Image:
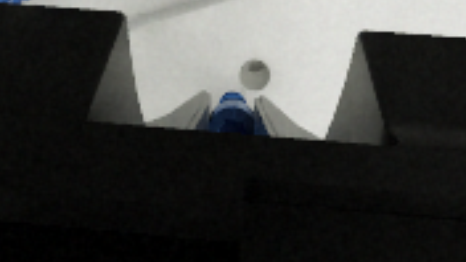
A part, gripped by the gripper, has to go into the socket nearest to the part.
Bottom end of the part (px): x=232, y=106
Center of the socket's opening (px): x=254, y=75
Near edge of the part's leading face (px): x=233, y=90
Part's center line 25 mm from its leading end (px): x=230, y=130
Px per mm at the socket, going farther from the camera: 3.5
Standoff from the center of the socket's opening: 5 mm
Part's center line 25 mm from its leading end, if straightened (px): x=229, y=152
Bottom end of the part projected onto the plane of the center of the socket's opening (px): x=233, y=99

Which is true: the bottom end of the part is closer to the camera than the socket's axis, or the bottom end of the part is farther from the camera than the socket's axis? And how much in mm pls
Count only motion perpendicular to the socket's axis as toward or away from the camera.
Farther, 7 mm

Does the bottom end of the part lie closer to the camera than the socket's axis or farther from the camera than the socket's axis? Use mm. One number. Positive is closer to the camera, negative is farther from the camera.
-7

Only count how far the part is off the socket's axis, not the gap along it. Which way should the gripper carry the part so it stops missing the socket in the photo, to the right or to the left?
It should carry it to the right.

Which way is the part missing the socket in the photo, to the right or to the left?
It's missing it to the left.

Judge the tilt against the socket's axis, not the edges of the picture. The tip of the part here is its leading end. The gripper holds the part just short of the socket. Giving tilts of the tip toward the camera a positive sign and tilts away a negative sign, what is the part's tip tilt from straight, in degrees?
-12°

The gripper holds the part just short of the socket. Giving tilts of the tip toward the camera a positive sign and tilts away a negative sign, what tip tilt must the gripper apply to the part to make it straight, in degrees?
+12°

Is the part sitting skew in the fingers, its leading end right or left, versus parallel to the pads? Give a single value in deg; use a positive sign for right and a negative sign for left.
0
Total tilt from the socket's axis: 12 degrees
